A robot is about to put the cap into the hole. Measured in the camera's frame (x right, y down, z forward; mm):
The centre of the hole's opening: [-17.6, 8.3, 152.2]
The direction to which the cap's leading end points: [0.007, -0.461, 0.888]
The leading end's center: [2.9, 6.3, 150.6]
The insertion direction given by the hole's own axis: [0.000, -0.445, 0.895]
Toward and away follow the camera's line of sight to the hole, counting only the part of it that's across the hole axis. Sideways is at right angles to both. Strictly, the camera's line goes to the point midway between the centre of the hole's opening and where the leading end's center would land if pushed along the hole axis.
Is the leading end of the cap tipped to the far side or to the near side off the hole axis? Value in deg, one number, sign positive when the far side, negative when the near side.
-1

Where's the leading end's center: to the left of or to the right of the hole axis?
Right

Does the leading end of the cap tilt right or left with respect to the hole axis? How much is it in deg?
0°

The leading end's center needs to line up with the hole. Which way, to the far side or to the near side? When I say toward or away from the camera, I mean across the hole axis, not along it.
Far side
